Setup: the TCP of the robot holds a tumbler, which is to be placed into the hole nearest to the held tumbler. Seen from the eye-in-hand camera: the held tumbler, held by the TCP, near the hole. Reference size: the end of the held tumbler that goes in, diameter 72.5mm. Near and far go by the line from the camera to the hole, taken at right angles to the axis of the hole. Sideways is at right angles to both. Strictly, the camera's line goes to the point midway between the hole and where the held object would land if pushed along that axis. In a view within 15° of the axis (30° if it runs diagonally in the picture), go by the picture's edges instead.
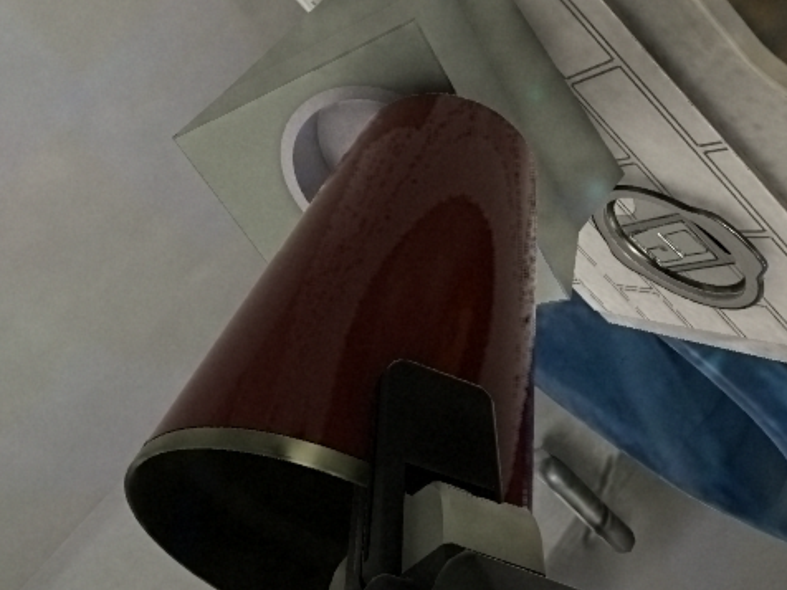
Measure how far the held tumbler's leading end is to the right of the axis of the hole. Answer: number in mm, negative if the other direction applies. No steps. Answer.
22.8
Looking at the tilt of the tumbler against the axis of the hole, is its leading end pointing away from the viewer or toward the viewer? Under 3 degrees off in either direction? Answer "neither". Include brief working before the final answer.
Leading end at (443, 171)
50 mm back along its center line: (413, 263)
If it were straight, that would be at (405, 256)
The difference has a component of 2.5 px away from the viewer
At about 2.27 px/mm, that's 2.5 / 2.27 = 1.1 mm
Its tail end leans asin(1.1 / 50) = 1° that way, so its leading end points toward the viewer
So: neither
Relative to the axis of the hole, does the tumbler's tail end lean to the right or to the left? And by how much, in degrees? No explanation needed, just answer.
right, 4 degrees
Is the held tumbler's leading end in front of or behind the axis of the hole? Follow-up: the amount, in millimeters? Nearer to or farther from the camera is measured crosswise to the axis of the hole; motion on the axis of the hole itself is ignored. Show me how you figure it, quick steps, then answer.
Leading end at (443, 171), hole at (373, 179)
Gap along the axis ≈ 7.7 mm
Pushed straight in, it lands at (448, 160)
Its miss has a component of 50.5 px toward the viewer
Scale that way ≈ 1.99 px/mm
Offset = 50.5 / 1.99 = 25.4 mm
So: in front, 25.4 mm
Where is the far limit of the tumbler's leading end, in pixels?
(410, 229)
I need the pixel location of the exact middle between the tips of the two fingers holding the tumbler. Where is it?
(427, 391)
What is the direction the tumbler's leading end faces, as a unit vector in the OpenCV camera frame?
[0.28, -0.59, 0.76]
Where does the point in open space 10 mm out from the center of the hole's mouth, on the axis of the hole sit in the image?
(365, 192)
